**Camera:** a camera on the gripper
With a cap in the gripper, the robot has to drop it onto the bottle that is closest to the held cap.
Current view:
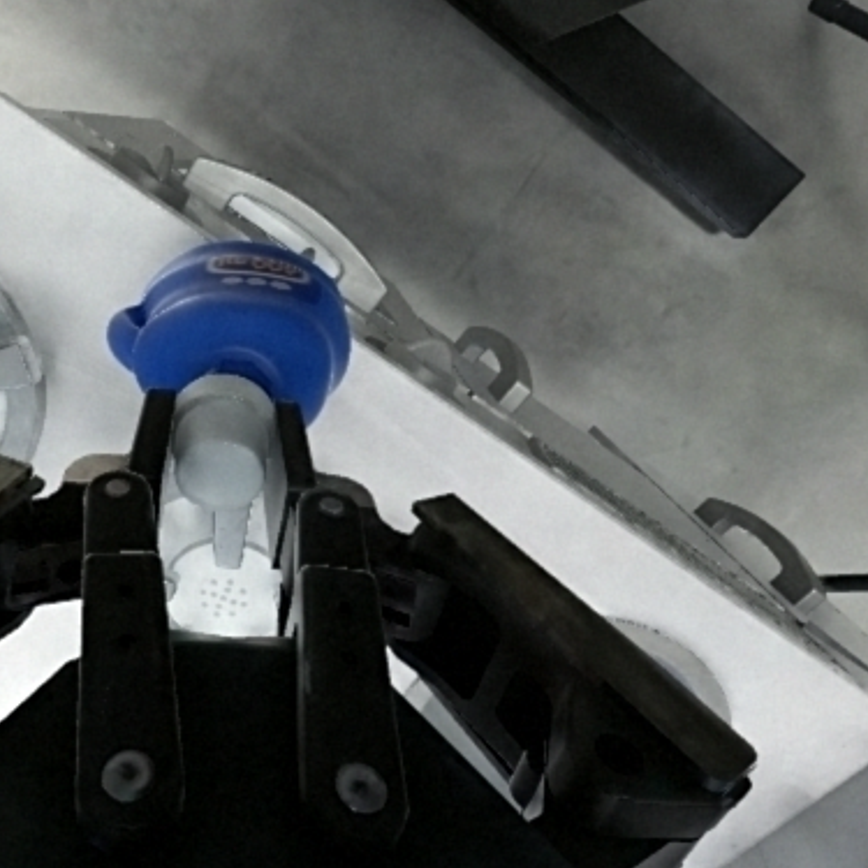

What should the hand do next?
Swing the cap's back end 4° left and 9° towards the camera, pivoting on its leading end. Move the cap 1.8 mm right. Then guide it straight on.
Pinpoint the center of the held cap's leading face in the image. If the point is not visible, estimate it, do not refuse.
(223, 419)
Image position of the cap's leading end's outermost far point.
(214, 461)
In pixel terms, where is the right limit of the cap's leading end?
(274, 427)
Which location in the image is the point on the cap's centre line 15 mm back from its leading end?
(220, 455)
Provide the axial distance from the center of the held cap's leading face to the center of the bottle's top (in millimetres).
9.1
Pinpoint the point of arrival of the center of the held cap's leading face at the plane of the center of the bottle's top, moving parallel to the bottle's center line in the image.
(226, 405)
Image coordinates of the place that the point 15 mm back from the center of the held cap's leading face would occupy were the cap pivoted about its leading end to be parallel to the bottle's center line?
(217, 444)
